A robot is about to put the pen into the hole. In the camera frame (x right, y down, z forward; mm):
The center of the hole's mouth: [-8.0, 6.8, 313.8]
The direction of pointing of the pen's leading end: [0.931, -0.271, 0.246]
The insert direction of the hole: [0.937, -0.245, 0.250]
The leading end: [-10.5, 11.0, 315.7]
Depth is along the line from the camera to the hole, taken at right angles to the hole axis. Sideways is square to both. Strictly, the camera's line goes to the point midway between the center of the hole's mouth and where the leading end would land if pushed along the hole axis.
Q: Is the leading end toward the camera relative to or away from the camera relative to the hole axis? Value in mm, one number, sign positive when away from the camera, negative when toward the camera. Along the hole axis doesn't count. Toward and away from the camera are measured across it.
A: 3
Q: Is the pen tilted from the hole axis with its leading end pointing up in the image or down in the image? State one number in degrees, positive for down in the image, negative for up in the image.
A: -1.6
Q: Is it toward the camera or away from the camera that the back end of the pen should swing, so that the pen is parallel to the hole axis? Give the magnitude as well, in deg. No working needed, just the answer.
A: 0.2° toward
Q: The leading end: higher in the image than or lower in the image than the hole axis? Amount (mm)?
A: 3 mm lower
